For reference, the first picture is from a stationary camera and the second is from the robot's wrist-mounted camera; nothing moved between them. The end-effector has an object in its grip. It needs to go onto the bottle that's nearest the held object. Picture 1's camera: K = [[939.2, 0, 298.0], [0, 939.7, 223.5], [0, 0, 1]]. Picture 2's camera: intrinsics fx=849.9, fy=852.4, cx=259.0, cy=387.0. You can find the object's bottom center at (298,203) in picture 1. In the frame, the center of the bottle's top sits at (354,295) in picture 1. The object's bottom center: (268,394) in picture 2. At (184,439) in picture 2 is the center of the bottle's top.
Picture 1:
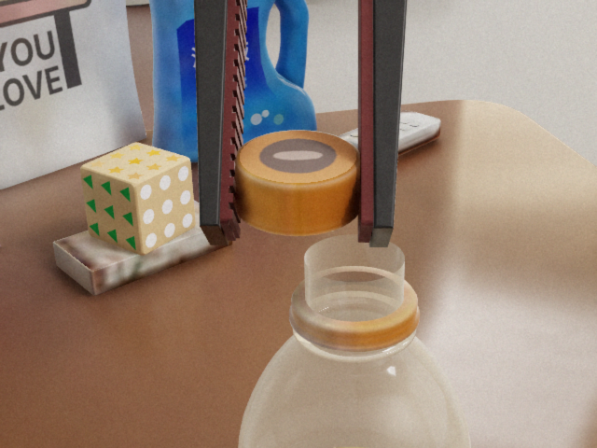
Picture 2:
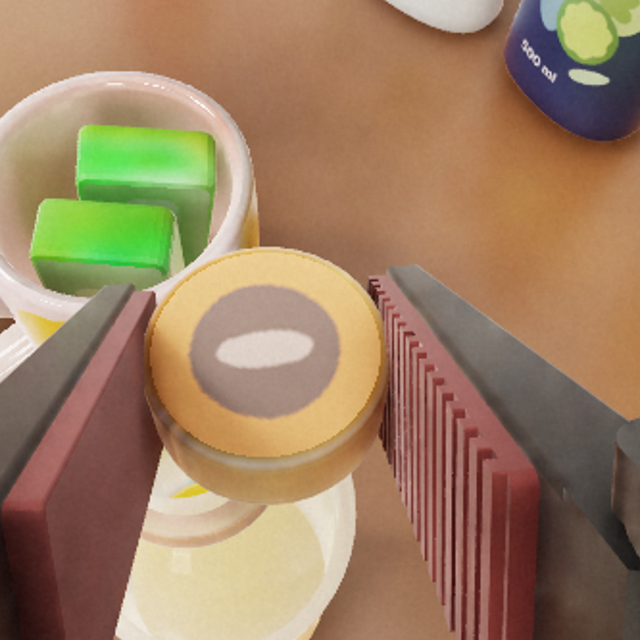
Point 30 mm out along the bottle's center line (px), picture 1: (354,191)
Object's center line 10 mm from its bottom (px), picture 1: (298,168)
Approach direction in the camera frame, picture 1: [0.02, 0.90, 0.44]
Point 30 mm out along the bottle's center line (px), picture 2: (162,373)
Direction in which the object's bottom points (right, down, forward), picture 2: [0.04, 0.43, 0.90]
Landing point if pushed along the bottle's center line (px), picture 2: (269,448)
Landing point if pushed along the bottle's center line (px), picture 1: (300,290)
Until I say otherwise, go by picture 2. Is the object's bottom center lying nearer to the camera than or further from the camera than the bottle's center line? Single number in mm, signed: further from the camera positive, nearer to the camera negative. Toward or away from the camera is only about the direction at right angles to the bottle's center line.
-4.2
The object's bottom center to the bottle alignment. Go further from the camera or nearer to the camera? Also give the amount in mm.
4.2 mm further
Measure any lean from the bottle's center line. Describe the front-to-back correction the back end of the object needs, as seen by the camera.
Leaning toward the camera
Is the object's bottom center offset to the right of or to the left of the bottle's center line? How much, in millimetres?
13.9 mm right
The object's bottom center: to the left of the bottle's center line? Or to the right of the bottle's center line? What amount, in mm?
13.9 mm right
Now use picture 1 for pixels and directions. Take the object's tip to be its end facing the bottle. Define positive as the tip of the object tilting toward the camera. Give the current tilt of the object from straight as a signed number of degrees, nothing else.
-5
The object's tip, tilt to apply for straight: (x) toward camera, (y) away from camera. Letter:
x
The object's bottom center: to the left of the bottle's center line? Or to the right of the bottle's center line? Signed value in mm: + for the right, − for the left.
-14.3
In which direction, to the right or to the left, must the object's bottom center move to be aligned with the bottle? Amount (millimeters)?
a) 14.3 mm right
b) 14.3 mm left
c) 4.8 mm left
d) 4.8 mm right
a
